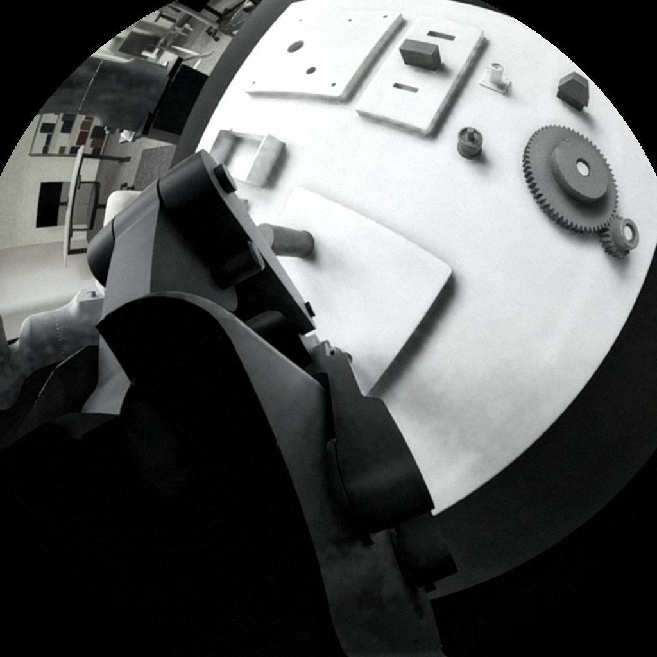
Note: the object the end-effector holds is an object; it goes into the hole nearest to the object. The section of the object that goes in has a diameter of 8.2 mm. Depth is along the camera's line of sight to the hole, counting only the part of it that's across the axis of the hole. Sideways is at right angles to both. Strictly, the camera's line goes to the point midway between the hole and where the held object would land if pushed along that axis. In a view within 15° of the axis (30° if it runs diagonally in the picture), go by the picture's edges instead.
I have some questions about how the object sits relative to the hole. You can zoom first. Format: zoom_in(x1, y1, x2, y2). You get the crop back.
zoom_in(280, 310, 380, 410)
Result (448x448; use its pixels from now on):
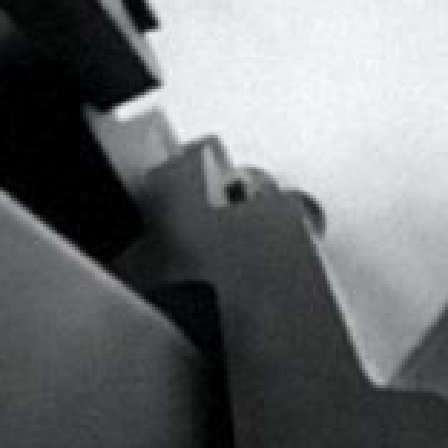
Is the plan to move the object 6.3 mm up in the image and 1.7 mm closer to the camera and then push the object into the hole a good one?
Not yet. That move goes the wrong way. Swing the object's rear end 9° up in the image and 5° farther from the camera, pivoting on its leading end. Move the object 6.3 mm down in the image and 1.7 mm closer to the camera. Then slide it straight in.
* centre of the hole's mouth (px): (293, 222)
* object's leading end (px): (250, 193)
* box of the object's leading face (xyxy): [220, 163, 281, 222]
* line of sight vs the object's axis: 27°
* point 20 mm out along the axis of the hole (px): (223, 274)
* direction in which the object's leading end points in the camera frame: [0.30, -0.27, 0.92]
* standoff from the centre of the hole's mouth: 1.7 mm
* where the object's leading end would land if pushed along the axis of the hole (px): (256, 189)
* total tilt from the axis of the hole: 10°
